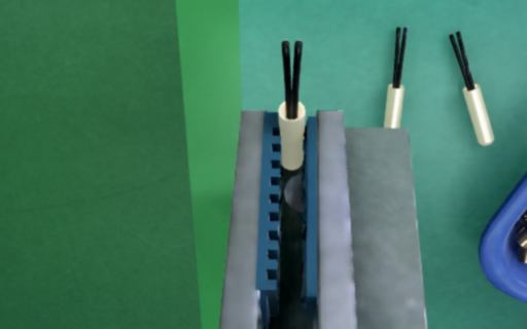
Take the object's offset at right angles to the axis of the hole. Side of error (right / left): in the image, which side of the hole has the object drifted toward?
Left

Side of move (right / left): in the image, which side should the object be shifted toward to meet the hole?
Right

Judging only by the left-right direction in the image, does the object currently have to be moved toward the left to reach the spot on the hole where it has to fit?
No

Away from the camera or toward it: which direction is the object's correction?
Toward the camera.

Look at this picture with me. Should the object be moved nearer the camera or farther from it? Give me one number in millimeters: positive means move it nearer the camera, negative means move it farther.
+2 mm

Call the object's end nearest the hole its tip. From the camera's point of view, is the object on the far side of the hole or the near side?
The far side
